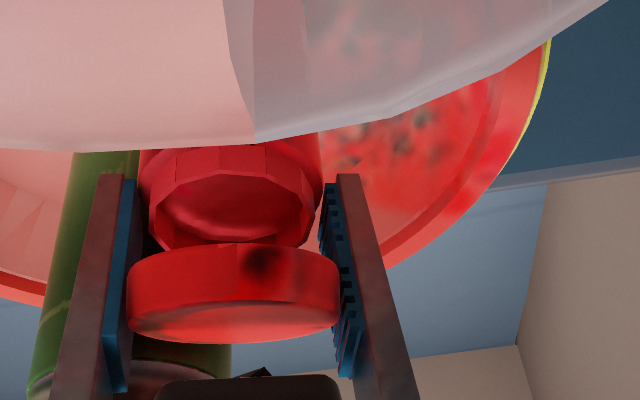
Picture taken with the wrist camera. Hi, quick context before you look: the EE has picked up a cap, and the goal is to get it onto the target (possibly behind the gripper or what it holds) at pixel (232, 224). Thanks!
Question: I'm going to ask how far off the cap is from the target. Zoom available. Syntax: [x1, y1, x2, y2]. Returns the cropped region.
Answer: [120, 60, 400, 340]
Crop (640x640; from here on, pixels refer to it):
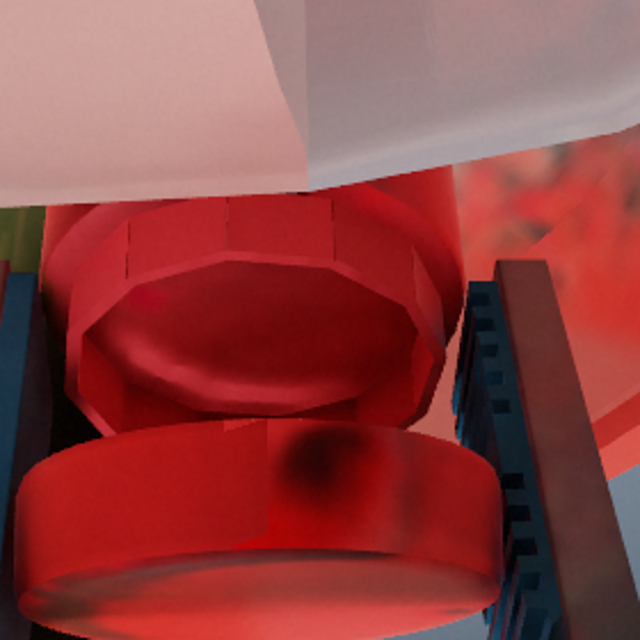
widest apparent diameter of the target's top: 379 px
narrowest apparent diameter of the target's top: 225 px
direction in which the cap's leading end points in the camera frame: [-0.05, -0.93, 0.37]
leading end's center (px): (263, 489)
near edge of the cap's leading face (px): (263, 413)
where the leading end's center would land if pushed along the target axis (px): (262, 355)
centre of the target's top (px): (257, 375)
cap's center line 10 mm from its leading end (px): (263, 588)
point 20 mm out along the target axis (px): (257, 535)
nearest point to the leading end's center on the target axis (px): (257, 508)

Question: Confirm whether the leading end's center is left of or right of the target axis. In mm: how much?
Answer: 1 mm right
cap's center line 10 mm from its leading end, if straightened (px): (263, 577)

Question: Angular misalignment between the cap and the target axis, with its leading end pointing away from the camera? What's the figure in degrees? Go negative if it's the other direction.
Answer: -16

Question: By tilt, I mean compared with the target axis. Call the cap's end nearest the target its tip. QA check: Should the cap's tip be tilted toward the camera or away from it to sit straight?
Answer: The tip should be tilted 16° away from the camera.

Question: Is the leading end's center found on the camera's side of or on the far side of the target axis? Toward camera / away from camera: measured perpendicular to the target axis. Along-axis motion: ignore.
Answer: camera's side

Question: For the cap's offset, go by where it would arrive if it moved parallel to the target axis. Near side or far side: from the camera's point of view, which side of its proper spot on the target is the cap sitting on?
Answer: Near side
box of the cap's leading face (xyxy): [17, 413, 500, 546]
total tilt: 16 degrees
